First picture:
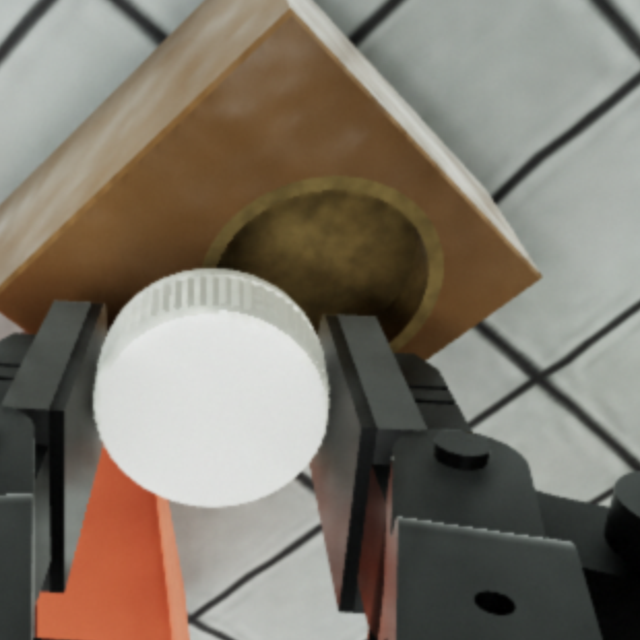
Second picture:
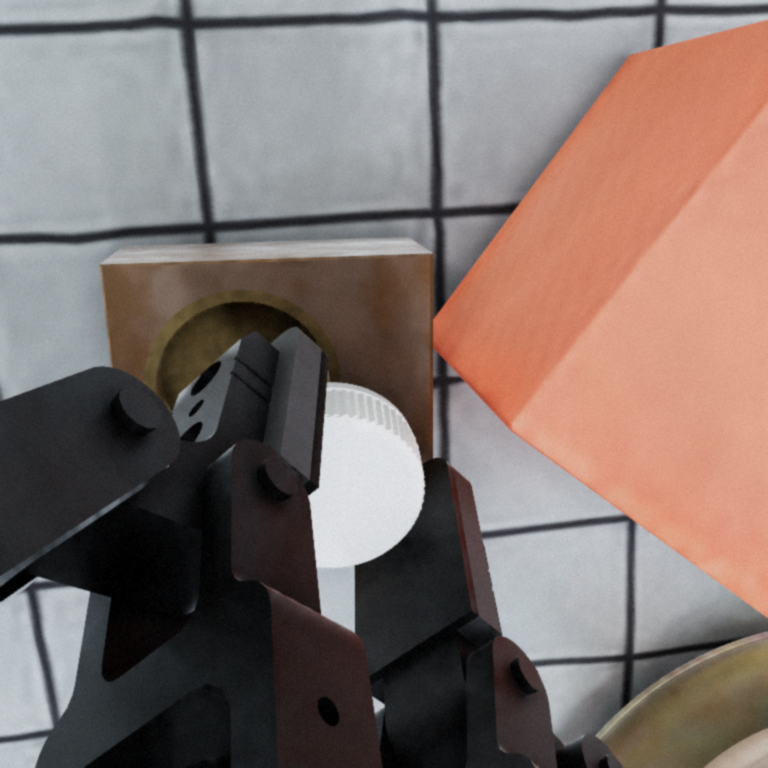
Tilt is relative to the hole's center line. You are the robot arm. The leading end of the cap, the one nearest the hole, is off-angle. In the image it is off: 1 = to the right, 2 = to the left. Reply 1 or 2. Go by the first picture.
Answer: 1
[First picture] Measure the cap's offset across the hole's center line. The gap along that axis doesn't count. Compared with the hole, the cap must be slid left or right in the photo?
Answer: Right
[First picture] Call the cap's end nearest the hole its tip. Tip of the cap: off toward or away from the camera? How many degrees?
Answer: Away, 11°
